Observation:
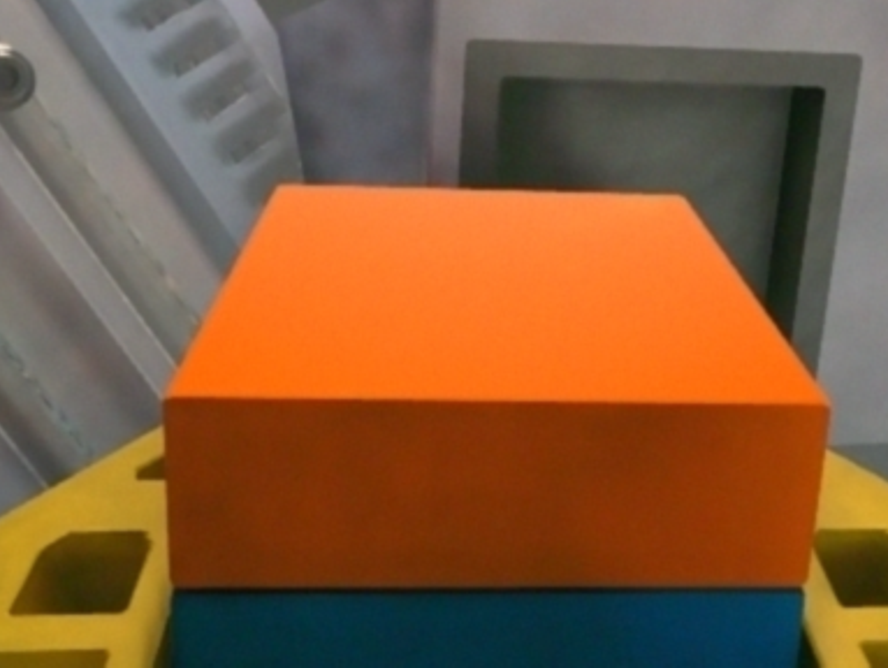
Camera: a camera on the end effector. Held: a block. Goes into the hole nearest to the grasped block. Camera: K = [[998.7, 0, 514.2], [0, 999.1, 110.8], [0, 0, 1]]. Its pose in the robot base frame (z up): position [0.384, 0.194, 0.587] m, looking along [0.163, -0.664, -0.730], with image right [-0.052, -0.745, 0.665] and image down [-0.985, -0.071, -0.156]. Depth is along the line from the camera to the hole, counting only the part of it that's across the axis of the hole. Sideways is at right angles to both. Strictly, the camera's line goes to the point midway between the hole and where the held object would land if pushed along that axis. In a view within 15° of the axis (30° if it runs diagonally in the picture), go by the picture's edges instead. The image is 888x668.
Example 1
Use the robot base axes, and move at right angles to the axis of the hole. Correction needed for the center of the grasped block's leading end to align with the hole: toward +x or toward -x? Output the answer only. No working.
+x

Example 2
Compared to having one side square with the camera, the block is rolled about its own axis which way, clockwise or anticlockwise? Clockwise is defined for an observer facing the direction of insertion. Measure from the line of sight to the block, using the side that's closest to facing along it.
Clockwise

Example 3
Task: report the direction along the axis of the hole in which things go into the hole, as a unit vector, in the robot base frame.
[0.40, -0.51, -0.76]

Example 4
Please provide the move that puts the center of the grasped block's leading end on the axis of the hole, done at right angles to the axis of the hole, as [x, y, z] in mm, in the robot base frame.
[6.6, -26.9, 21.4]

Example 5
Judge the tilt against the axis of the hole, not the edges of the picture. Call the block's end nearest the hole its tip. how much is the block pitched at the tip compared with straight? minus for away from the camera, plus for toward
-2.2°

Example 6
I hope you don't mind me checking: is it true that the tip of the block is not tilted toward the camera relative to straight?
Yes

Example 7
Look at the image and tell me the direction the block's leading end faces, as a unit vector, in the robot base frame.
[0.39, -0.58, -0.71]

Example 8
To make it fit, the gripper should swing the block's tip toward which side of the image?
Left
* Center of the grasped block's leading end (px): (475, 373)
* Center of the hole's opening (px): (651, 240)
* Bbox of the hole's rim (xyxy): [480, 76, 826, 390]
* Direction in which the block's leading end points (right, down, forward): [-0.06, -0.24, 0.97]
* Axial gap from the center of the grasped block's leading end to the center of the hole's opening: 29.6 mm
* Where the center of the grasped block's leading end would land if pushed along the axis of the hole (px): (456, 289)
